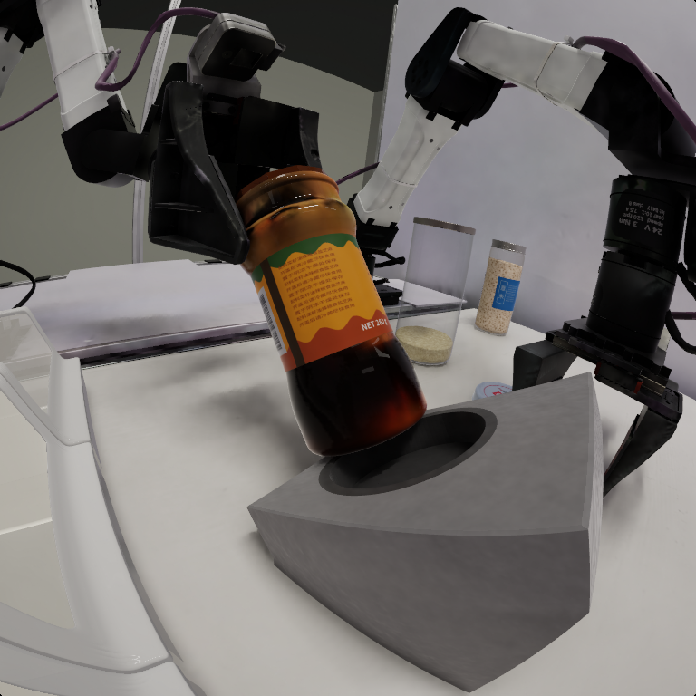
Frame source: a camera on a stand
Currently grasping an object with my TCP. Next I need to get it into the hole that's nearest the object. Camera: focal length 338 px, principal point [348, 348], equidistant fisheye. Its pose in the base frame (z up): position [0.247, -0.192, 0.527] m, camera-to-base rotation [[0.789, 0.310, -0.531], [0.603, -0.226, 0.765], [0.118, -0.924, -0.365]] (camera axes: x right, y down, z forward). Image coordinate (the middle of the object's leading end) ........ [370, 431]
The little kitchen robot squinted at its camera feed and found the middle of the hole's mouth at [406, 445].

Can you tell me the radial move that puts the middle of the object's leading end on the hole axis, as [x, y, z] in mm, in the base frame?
[27.7, -19.5, 19.1]

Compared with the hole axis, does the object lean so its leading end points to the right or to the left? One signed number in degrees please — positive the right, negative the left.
0

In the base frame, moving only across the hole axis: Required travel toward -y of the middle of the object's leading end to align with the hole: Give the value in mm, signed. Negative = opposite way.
19.5

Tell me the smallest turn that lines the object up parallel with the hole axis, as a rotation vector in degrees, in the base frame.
[0, 1, 0]

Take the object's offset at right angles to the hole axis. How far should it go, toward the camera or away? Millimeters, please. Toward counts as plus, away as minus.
+36.4 mm

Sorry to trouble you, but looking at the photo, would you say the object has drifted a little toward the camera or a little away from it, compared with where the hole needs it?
away
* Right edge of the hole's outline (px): [479, 415]
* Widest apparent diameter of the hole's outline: 164 px
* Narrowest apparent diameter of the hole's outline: 54 px
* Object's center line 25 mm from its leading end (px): [353, 388]
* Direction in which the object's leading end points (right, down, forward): [0.36, 0.93, -0.02]
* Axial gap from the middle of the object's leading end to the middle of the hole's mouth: 1.8 mm
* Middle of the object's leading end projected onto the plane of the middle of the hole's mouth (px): [371, 434]
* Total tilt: 1 degree
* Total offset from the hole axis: 38.9 mm
